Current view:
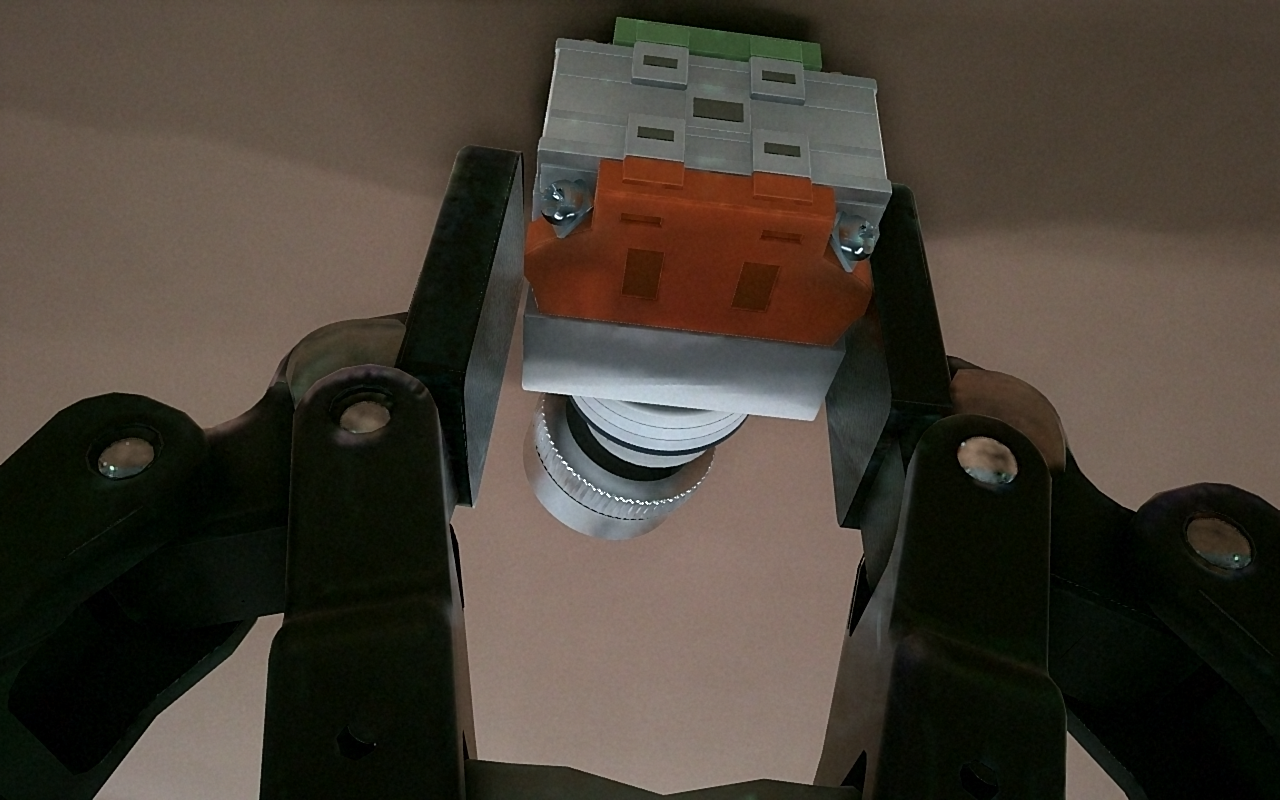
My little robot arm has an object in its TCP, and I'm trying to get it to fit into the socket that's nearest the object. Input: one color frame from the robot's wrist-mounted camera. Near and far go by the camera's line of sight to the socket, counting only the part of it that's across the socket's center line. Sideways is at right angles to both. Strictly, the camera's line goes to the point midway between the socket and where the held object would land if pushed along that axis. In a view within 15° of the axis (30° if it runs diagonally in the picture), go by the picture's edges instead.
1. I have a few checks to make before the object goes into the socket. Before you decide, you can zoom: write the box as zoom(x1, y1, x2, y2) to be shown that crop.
zoom(250, 0, 940, 690)
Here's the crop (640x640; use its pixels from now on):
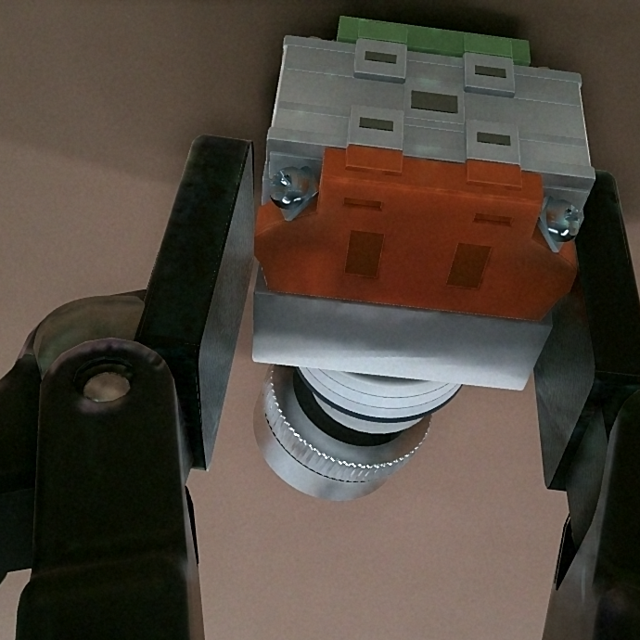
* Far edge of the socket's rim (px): (381, 348)
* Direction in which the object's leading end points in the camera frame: [-0.11, 0.57, 0.81]
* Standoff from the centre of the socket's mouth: 4.4 mm
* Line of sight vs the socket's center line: 38°
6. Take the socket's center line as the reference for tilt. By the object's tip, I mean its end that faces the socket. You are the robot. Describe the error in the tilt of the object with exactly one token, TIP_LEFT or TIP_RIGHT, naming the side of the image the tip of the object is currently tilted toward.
TIP_RIGHT
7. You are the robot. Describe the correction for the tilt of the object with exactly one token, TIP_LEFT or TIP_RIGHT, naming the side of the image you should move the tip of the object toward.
TIP_LEFT
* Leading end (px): (373, 379)
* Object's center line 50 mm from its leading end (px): (426, 136)
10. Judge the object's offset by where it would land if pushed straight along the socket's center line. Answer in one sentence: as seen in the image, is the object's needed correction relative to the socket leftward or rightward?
Its needed correction is leftward.
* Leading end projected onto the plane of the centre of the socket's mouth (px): (364, 393)
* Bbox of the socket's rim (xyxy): [292, 336, 413, 446]
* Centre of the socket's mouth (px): (354, 389)
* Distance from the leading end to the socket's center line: 1.8 mm
